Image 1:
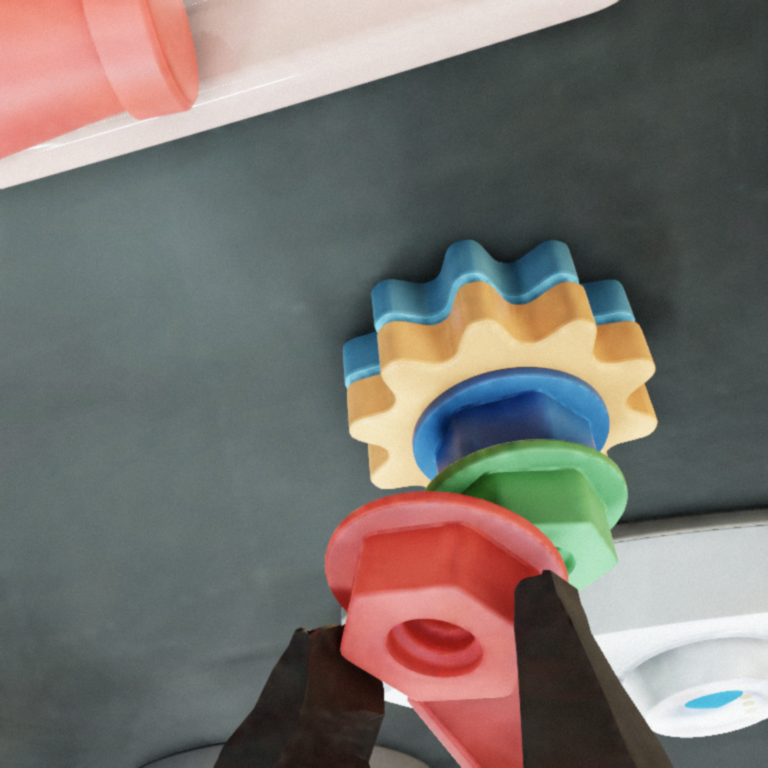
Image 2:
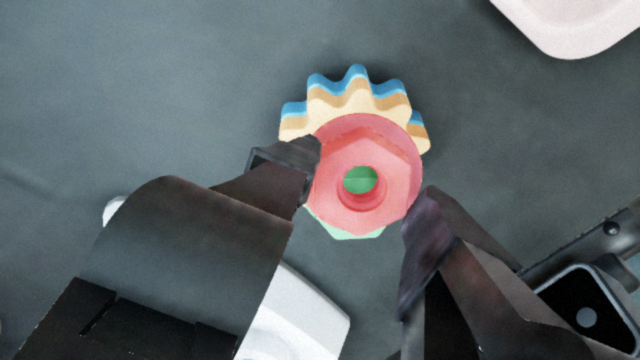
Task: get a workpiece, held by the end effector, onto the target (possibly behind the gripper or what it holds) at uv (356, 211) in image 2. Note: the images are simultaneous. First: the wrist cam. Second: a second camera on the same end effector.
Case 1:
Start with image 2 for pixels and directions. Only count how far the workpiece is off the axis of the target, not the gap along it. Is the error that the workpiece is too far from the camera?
No
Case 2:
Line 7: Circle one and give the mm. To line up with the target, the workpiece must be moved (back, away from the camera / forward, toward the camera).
Back, away from the camera, 18.4 mm
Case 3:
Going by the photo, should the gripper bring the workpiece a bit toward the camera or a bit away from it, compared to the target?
A bit away from the camera, 18.4 mm.
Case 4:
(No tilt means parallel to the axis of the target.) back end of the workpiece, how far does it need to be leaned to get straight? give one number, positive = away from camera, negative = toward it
+16°
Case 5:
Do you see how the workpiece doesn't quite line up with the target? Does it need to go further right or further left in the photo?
It needs to go further left.
